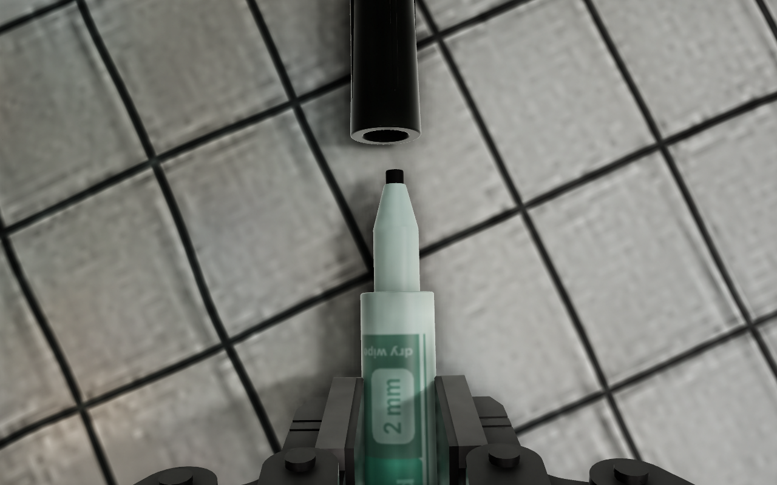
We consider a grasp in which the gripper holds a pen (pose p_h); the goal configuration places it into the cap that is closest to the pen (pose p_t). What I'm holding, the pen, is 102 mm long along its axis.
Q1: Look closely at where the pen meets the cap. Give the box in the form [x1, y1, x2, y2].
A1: [280, 80, 500, 300]
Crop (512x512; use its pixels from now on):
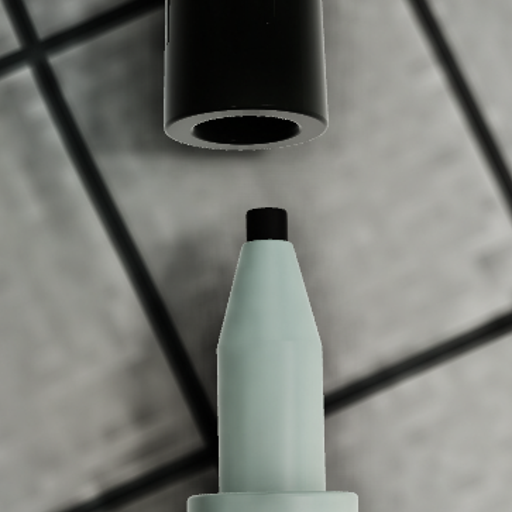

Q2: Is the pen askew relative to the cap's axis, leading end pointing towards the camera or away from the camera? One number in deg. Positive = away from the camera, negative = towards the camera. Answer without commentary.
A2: 0

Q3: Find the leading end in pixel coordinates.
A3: [266, 211]

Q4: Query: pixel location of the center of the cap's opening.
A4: [246, 130]

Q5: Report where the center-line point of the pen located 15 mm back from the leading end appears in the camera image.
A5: [269, 366]

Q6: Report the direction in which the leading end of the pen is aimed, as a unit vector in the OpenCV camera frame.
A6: [-0.02, -0.99, 0.11]

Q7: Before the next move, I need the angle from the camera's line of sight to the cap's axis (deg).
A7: 75

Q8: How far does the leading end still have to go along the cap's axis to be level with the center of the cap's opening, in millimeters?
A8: 8 mm

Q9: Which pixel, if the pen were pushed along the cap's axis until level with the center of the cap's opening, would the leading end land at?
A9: [264, 130]
